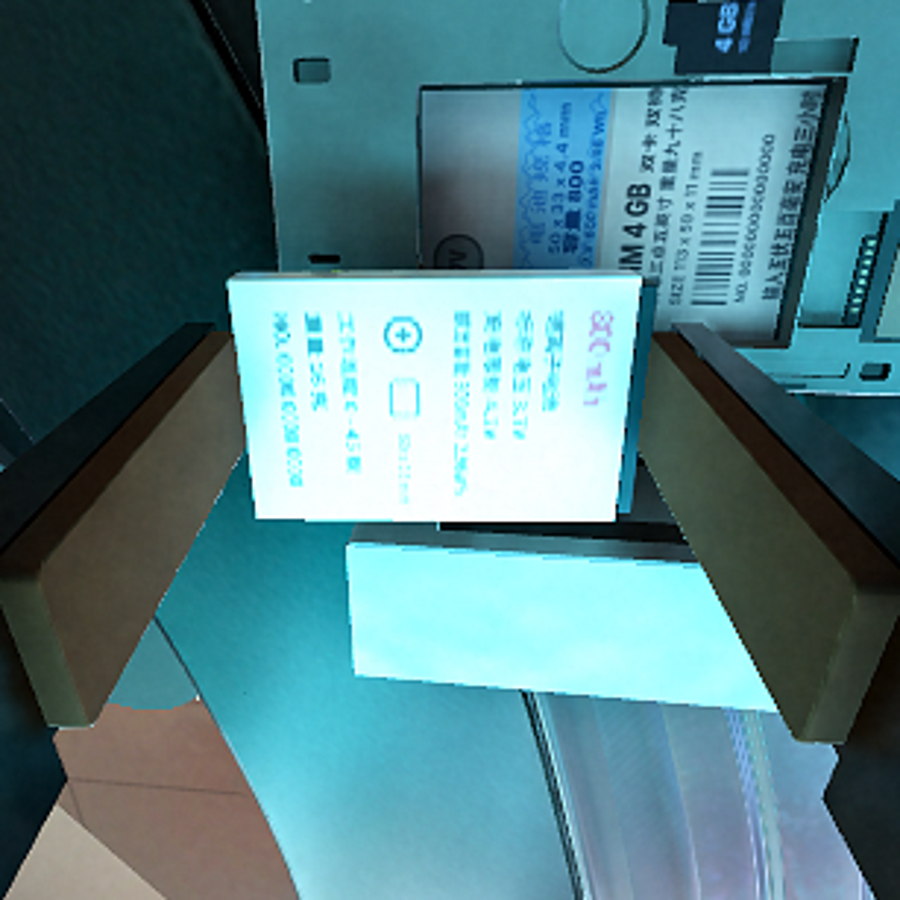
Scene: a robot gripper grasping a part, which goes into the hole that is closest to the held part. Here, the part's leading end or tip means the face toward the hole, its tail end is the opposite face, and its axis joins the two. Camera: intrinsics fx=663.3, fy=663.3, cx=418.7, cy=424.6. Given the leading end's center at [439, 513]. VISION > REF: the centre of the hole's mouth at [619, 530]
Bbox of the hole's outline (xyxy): [436, 510, 821, 552]
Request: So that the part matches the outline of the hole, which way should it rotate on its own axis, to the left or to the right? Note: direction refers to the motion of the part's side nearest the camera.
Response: Left
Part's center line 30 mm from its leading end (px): [439, 299]
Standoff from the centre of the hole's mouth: 4 mm
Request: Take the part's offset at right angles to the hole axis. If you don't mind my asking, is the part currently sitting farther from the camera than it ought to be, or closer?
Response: closer
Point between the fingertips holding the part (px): [440, 385]
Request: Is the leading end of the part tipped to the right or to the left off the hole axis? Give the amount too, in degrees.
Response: 0°
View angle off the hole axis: 59°
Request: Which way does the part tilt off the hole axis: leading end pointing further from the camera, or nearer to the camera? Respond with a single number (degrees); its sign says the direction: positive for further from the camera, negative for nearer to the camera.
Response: -1
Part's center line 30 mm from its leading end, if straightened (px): [439, 299]
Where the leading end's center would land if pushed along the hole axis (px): [440, 537]
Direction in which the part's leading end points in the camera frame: [0.02, 0.92, 0.38]
